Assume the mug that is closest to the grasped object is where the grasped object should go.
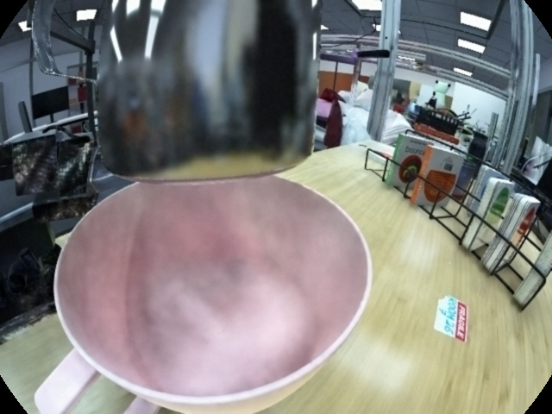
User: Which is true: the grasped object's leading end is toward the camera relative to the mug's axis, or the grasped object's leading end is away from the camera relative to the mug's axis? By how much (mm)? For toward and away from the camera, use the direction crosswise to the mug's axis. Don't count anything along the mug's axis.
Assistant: 9.4 mm away
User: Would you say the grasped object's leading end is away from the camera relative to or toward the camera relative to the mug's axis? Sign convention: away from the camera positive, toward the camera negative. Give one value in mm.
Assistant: 9.4
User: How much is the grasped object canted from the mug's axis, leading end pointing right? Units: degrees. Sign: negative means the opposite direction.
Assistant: 0
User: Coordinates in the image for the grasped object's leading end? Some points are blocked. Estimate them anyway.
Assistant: [207, 144]
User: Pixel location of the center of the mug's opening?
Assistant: [205, 226]
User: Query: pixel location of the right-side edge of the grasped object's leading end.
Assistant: [302, 143]
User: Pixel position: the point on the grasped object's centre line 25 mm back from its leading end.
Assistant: [208, 75]
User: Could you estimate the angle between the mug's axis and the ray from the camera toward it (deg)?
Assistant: 55
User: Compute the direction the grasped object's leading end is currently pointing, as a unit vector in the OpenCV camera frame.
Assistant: [-0.08, 0.86, 0.50]
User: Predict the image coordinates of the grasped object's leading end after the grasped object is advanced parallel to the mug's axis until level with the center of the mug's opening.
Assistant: [210, 212]
